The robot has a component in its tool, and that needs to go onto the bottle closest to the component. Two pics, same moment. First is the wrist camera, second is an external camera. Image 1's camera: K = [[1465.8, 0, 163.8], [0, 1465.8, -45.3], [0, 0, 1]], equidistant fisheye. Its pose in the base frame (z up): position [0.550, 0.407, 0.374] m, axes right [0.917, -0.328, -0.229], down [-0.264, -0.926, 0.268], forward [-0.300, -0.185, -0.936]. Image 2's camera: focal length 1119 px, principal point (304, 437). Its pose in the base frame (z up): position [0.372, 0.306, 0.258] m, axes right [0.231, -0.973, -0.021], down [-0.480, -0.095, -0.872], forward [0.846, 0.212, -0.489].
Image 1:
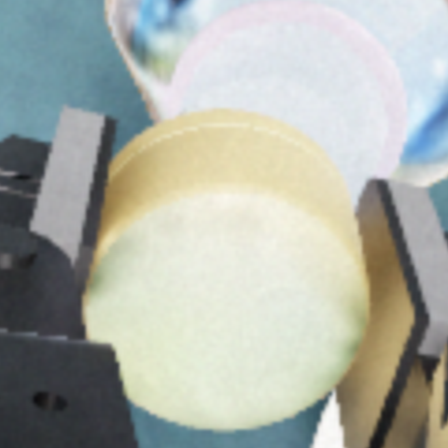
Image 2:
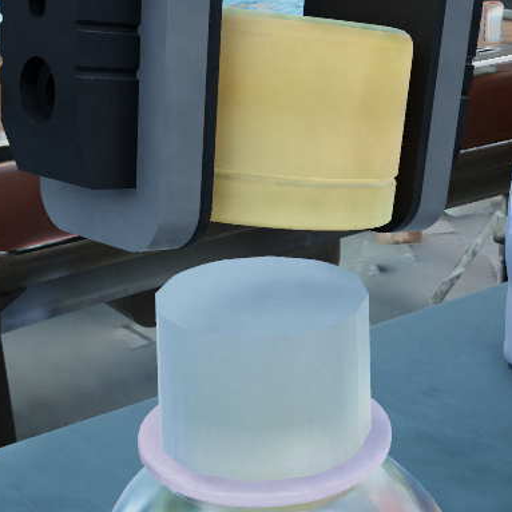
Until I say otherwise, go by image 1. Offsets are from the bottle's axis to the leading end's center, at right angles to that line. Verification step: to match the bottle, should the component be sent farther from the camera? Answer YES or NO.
NO

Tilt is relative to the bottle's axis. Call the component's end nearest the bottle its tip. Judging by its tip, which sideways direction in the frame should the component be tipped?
Right

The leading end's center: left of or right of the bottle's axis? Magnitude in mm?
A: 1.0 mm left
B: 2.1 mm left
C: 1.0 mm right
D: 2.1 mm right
B
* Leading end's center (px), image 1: (222, 228)
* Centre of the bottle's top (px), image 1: (263, 174)
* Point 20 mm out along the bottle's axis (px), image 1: (234, 244)
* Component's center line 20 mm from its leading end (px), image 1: (225, 312)
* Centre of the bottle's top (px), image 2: (261, 293)
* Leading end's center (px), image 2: (255, 205)
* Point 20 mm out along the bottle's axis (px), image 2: (254, 134)
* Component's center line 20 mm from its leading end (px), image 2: (271, 25)
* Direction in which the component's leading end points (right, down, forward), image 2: [-0.10, 0.94, 0.33]
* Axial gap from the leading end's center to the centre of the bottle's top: 12.5 mm
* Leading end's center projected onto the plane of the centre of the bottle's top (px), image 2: (260, 304)
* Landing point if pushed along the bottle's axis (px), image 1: (240, 186)
